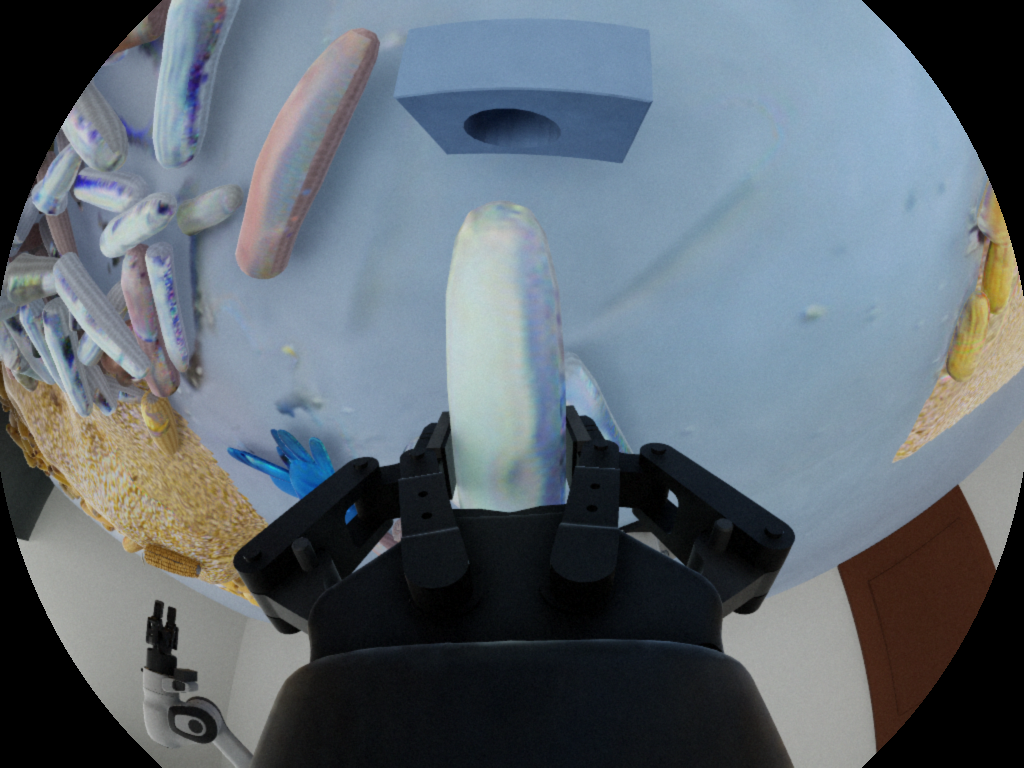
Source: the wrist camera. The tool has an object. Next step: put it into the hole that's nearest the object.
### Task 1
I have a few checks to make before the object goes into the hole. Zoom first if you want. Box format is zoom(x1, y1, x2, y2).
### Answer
zoom(200, 0, 820, 620)
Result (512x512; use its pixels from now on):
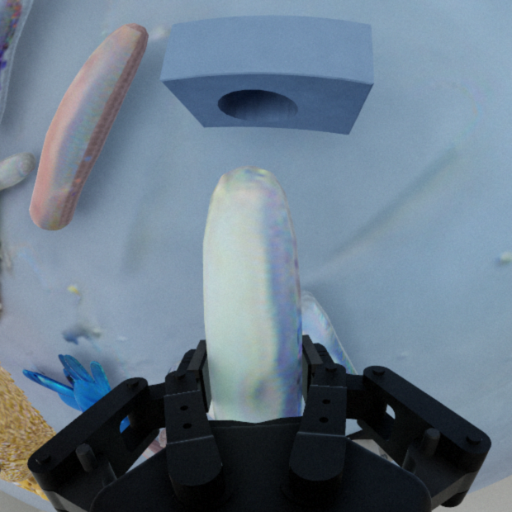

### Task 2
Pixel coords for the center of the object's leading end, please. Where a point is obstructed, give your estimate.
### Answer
(247, 169)

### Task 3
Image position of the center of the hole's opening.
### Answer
(257, 107)

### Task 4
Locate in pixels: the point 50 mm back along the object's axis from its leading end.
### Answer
(252, 274)

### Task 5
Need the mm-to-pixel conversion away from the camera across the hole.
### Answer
0.8

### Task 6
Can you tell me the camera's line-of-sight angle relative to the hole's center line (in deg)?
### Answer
65°

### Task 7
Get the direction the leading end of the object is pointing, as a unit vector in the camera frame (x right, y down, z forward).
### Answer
[-0.05, -0.99, -0.16]

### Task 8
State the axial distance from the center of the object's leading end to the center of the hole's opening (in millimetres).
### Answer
33.6 mm

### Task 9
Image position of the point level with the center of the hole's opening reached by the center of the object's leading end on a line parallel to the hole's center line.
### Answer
(253, 106)

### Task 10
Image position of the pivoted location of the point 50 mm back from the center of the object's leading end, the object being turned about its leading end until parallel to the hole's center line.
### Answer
(238, 273)

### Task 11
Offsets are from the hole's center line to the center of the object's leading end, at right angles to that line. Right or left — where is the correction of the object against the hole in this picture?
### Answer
Right

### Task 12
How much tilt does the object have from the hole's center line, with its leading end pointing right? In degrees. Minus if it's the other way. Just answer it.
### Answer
-7

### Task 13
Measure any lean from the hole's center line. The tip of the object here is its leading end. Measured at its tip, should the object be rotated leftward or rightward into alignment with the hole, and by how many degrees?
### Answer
Rightward, 7°

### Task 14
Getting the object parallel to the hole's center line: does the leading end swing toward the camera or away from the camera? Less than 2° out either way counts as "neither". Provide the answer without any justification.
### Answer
Toward

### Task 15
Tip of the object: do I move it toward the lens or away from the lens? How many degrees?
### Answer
Toward the lens, 6°
